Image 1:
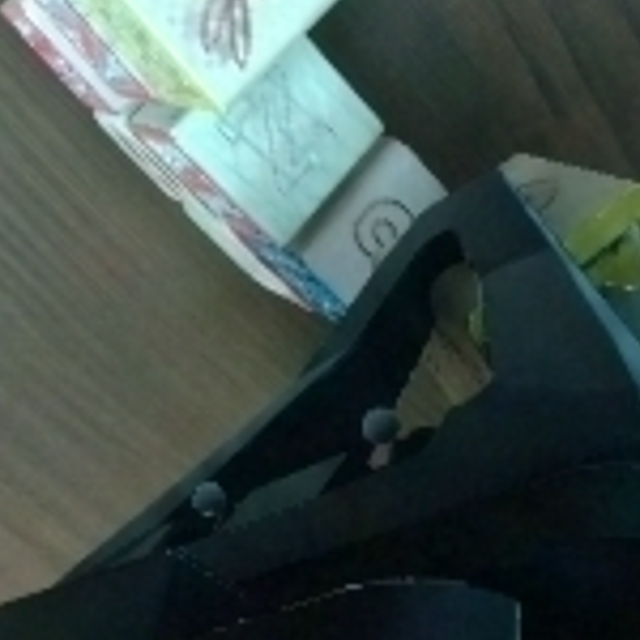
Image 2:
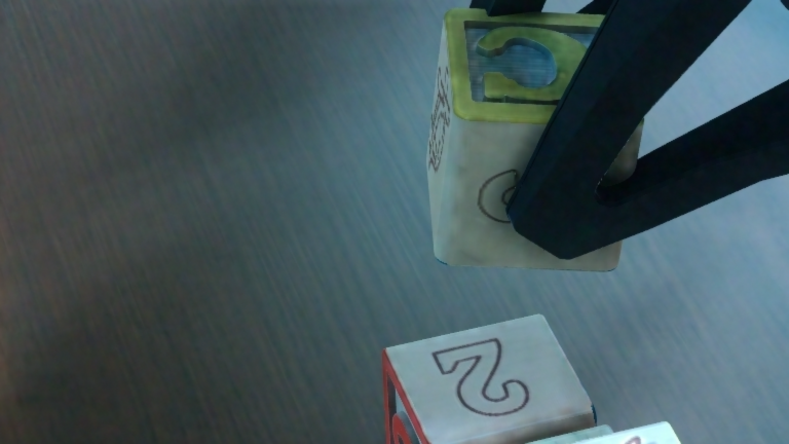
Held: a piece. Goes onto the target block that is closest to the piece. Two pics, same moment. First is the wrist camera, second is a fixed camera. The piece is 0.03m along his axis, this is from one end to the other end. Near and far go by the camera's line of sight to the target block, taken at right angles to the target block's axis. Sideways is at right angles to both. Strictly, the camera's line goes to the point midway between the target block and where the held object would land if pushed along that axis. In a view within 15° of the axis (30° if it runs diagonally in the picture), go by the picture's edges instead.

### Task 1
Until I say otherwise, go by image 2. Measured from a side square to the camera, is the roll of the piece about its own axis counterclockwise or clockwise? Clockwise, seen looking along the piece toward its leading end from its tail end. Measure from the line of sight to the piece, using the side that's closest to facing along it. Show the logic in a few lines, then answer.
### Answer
Across its leading end, its midline runs from (429, 208) to (610, 216)
Square to the camera, that would run from (430, 198) to (610, 225)
So it's rolled about 10° counterclockwise
Final answer: counterclockwise
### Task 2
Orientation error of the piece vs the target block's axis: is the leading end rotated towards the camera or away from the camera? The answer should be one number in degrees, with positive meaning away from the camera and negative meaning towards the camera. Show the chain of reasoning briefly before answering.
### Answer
If it were straight, the piece would be seen about 53° from end-on
It's seen about 52° from end-on
Its tail end leans 53 - 52 = 1° towards the camera, so its leading end points away from the camera
Final answer: +1
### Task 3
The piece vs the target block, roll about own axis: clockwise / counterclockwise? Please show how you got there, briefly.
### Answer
Across its leading end, its midline runs from (429, 208) to (610, 216)
Matched to the target block, that would run from (433, 222) to (605, 201)
So it's rolled about 14° clockwise
Final answer: clockwise
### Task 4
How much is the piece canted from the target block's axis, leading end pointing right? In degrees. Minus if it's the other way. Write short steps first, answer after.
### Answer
Leading end at (520, 212)
20 mm back along its center line: (535, 114)
If it were straight, that would be at (518, 112)
The difference has a component of 16.0 px right
At about 6.25 px/mm, that's 16.0 / 6.25 = 2.6 mm
Its tail end leans asin(2.6 / 20) = 7° that way, so its leading end points left
Final answer: -7
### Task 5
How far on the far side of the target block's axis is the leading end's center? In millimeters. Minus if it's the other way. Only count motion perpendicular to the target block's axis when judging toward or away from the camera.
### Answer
-6.2
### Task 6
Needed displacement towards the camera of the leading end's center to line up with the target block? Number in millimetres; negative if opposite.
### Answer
-6.2
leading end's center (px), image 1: (489, 281)
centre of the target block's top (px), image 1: (398, 247)
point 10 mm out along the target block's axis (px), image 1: (427, 257)
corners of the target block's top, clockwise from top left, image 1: (401, 137), (489, 235), (396, 353), (297, 260)
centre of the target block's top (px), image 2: (487, 376)
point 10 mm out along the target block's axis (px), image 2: (486, 331)
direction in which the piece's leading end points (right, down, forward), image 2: [-0.09, 0.78, 0.62]
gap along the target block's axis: 40.4 mm
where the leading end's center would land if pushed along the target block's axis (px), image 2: (522, 399)
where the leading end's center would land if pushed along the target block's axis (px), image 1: (360, 237)
